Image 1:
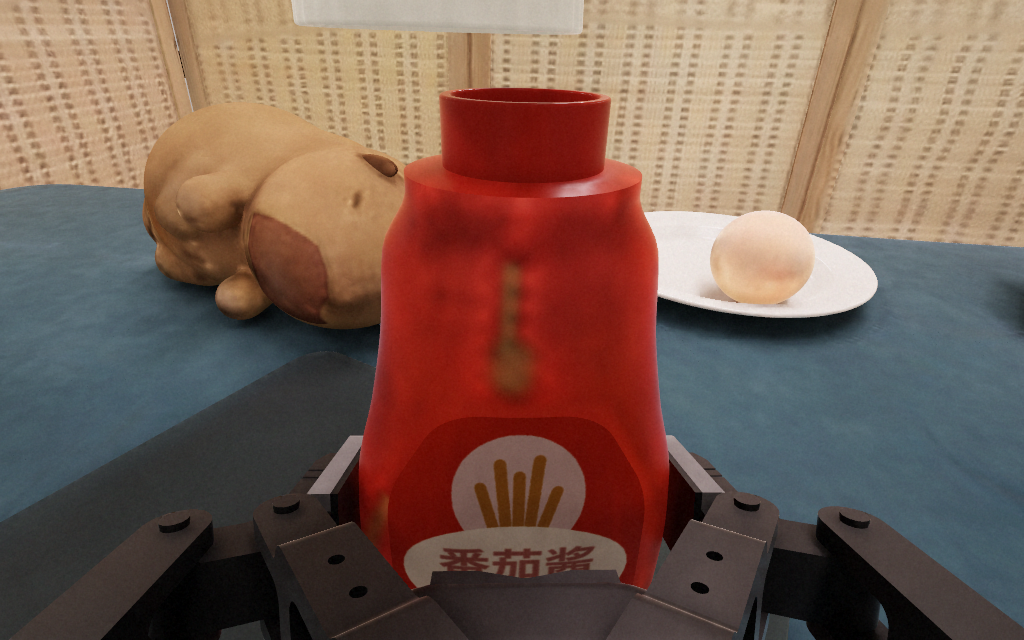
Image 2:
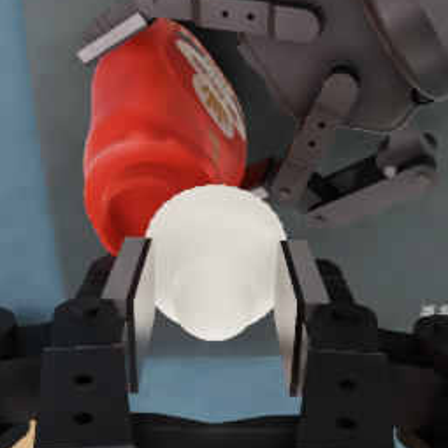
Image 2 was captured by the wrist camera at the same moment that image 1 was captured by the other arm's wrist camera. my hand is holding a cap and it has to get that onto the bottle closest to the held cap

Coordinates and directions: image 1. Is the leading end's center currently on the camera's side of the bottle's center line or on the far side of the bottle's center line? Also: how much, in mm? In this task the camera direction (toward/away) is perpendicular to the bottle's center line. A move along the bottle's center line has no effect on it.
14.8 mm to the camera's side
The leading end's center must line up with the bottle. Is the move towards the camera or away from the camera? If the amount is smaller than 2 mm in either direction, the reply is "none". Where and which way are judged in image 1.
Away
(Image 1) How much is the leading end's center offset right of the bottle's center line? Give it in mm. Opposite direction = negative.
-12.7
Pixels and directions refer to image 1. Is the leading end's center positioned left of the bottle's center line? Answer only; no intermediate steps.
Yes
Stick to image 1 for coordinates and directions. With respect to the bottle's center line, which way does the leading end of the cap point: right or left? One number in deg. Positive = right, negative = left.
0
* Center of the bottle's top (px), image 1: x=524, y=94
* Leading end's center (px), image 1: x=443, y=30
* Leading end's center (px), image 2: x=215, y=249
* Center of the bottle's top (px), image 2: x=147, y=226
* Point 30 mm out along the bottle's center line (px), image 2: x=135, y=283
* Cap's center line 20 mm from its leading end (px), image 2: x=214, y=289
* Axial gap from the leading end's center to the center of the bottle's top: 9.2 mm
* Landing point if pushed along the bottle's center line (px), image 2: x=215, y=232
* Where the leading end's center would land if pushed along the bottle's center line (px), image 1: x=445, y=101
